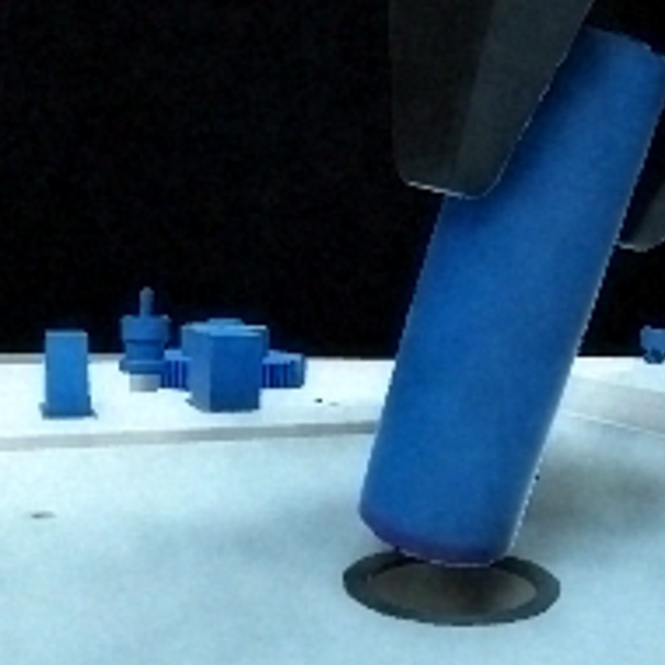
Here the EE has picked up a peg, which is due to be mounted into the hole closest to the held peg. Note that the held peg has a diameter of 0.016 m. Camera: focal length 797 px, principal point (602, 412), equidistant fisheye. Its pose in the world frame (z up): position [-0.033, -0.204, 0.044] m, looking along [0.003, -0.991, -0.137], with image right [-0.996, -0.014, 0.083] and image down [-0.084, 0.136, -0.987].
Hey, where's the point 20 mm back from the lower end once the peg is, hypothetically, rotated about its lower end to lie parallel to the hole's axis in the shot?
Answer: (444, 326)

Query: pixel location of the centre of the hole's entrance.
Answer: (453, 581)

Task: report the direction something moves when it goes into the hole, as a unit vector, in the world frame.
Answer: [0.00, 0.00, -1.00]

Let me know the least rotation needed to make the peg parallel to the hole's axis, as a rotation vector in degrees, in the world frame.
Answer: [6, 14, 0]

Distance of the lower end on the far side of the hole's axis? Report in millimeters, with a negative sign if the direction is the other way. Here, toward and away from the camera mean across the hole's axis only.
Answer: 2

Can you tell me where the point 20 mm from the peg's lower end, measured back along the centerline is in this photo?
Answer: (491, 338)

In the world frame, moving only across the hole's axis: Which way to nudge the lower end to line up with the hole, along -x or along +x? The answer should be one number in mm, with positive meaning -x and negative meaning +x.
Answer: 2

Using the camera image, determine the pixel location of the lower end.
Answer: (434, 527)

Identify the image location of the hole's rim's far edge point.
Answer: (453, 554)

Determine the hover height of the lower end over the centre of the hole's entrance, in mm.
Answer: 5 mm

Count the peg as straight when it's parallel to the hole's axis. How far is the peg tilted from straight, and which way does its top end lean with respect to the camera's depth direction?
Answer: 9 degrees, top end toward the camera

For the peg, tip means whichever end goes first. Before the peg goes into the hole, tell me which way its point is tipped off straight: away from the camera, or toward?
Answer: Away

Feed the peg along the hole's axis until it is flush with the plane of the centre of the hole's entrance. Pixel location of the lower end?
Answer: (432, 574)

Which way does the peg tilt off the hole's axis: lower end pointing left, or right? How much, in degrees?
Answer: left, 13°

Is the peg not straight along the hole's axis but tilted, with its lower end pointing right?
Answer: no

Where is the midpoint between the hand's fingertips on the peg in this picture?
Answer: (522, 214)

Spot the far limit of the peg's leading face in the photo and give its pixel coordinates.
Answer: (438, 495)
